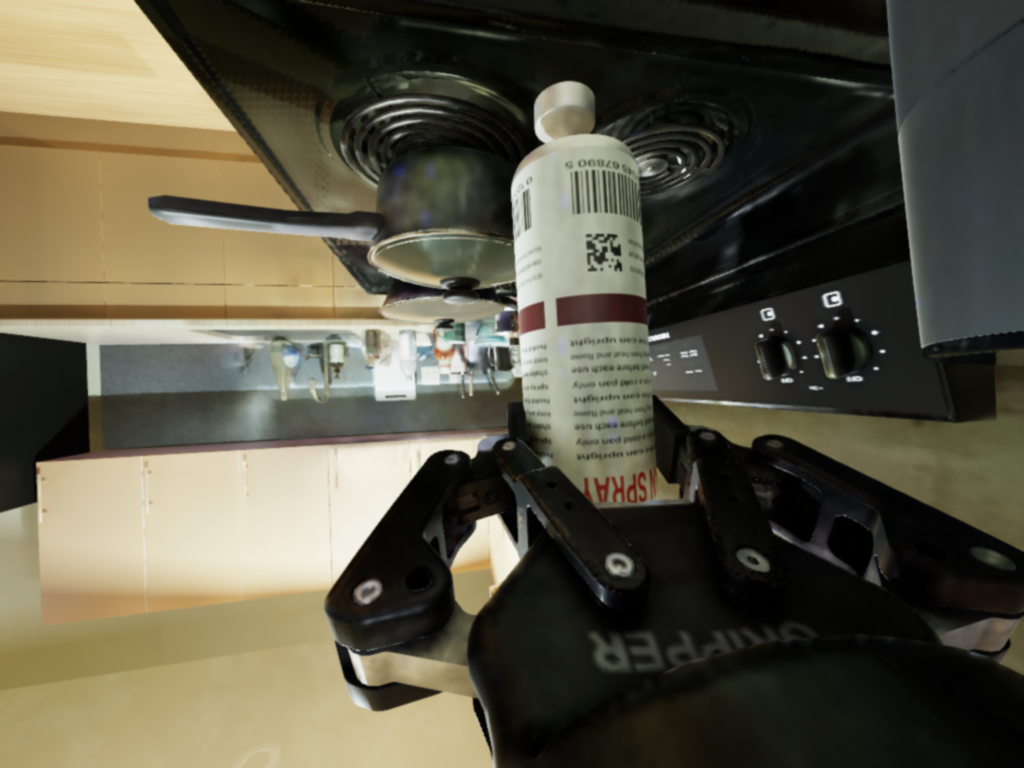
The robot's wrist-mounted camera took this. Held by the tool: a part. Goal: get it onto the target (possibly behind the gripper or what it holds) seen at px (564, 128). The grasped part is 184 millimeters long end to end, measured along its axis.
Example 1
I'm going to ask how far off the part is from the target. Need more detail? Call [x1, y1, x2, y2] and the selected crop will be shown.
[260, 0, 720, 460]
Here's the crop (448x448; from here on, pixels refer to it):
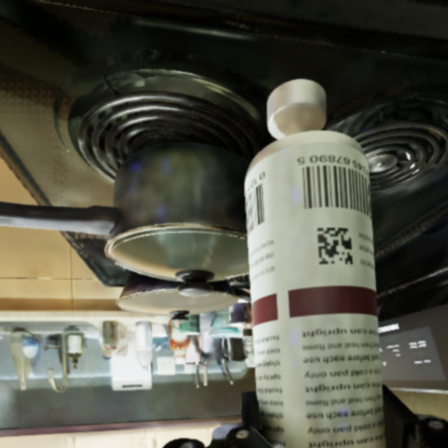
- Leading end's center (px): (304, 168)
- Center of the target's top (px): (296, 124)
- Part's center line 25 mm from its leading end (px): (307, 225)
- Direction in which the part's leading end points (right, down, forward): [-0.06, -1.00, 0.01]
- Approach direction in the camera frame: [-0.03, -1.00, 0.00]
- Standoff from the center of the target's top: 20.9 mm
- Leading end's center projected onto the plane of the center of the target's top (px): (302, 120)
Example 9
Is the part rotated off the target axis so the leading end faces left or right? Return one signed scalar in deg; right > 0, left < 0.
-1
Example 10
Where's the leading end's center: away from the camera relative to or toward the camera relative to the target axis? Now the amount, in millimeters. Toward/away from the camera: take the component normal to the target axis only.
Toward, 1.9 mm
